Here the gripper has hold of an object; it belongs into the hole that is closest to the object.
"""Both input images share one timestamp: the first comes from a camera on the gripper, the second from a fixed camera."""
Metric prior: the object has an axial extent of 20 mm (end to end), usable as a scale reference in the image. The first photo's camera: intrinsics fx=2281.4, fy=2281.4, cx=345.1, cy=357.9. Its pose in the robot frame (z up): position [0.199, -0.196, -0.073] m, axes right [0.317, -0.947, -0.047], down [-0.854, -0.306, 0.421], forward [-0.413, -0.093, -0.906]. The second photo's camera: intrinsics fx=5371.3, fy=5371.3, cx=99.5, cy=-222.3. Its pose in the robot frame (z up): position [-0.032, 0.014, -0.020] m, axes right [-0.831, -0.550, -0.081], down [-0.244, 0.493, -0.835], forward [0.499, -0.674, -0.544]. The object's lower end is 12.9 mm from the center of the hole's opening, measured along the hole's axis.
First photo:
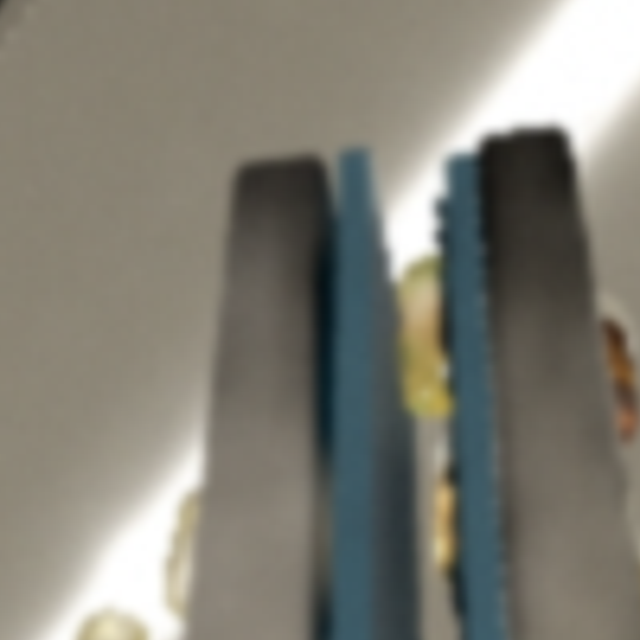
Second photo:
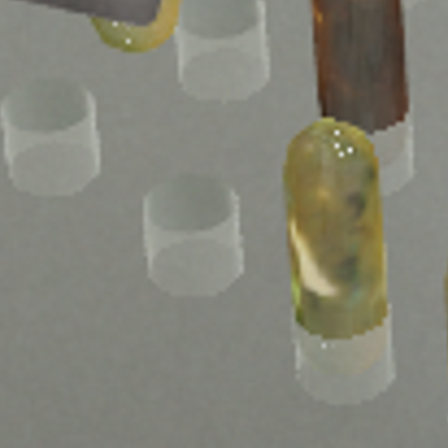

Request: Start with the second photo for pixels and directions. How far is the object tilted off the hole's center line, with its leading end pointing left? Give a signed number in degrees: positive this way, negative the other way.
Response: -2
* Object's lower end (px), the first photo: (436, 280)
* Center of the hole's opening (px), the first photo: (439, 244)
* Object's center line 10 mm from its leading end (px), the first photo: (433, 333)
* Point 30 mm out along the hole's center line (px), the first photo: (434, 413)
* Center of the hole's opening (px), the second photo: (189, 203)
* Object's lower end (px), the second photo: (139, 45)
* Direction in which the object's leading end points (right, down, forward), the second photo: [0.11, 0.83, 0.54]
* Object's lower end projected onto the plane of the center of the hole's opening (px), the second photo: (154, 201)
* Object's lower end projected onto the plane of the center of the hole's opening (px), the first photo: (438, 215)
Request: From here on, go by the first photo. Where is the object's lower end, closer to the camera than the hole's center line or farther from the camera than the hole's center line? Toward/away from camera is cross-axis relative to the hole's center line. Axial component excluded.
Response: Closer
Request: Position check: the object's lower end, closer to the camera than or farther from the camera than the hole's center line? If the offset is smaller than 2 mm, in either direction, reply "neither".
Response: Closer
